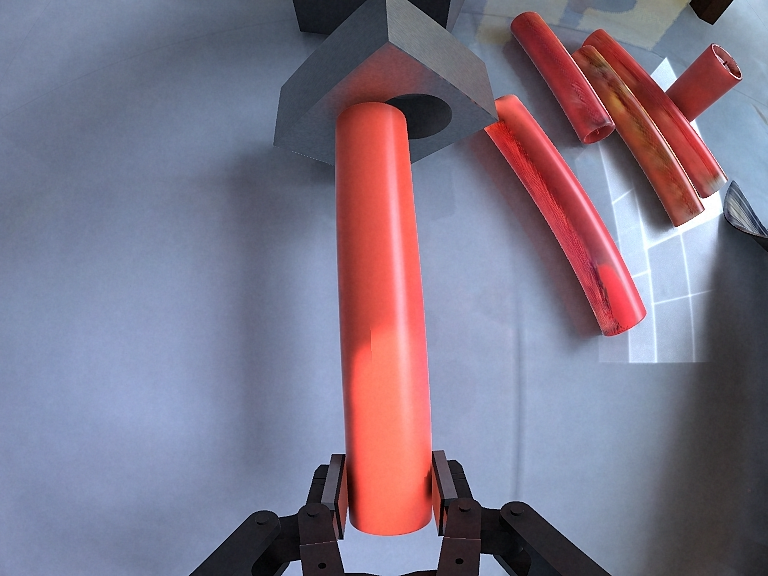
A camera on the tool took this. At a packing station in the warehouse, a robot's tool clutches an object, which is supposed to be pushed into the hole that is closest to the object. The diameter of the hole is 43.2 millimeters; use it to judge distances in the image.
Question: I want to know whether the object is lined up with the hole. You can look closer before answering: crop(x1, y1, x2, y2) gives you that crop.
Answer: crop(240, 70, 560, 390)
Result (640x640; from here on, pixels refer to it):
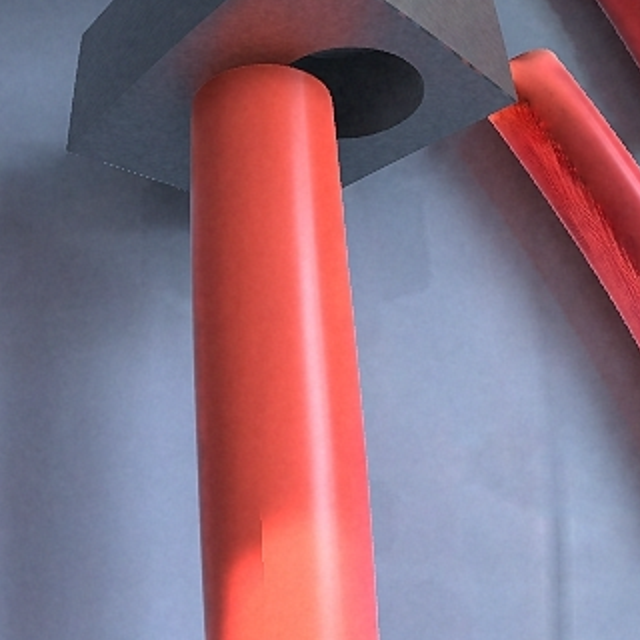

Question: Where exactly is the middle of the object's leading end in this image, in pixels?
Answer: [261, 105]

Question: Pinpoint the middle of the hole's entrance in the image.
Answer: [346, 96]

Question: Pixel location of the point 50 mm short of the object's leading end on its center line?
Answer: [268, 269]

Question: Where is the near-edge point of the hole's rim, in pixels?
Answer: [347, 45]

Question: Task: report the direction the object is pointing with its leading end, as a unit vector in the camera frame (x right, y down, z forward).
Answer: [-0.04, -0.98, 0.19]

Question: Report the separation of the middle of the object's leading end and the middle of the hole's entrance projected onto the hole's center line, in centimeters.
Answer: 0.30 cm

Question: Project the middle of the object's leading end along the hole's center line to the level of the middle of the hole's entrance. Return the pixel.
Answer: [261, 97]

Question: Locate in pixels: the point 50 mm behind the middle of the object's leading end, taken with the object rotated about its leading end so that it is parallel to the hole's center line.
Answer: [265, 269]

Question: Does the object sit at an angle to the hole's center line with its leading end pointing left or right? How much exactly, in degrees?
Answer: Left, 1°

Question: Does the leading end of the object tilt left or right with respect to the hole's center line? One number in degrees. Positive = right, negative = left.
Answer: -1

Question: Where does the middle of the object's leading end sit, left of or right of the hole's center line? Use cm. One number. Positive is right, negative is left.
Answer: -2.32

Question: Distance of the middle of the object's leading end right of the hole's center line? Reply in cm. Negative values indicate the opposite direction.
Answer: -2.32

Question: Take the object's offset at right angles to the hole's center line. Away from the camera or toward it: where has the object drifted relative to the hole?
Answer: Toward it

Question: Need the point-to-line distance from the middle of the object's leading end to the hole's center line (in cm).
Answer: 2.33 cm
